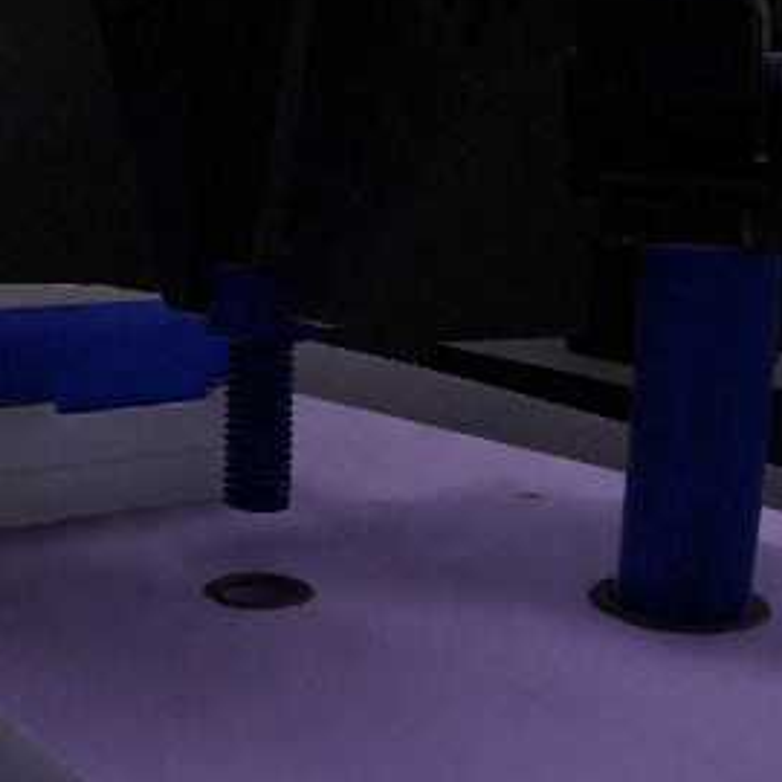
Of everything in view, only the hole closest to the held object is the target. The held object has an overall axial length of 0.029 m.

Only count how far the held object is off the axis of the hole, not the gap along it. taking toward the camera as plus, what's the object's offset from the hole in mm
-9.0 mm
